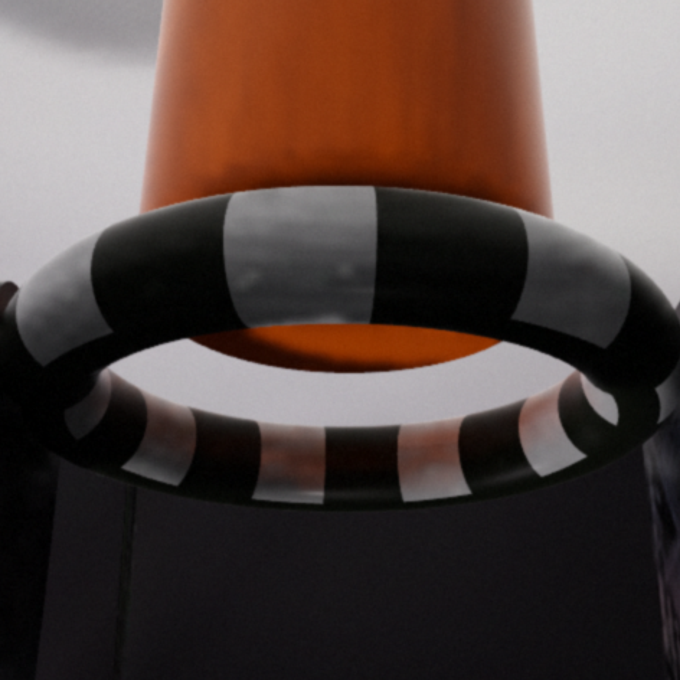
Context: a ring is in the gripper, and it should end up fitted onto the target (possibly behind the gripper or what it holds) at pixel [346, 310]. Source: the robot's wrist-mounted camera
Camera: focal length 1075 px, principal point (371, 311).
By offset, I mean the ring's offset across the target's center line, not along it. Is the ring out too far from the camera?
No
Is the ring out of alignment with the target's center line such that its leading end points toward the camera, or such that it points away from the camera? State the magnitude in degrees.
0°
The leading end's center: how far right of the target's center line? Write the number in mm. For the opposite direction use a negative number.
-0.2
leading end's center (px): (343, 338)
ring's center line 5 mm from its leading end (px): (342, 389)
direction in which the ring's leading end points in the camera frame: [-0.01, -0.91, 0.42]
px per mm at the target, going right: 10.5
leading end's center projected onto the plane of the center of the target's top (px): (343, 300)
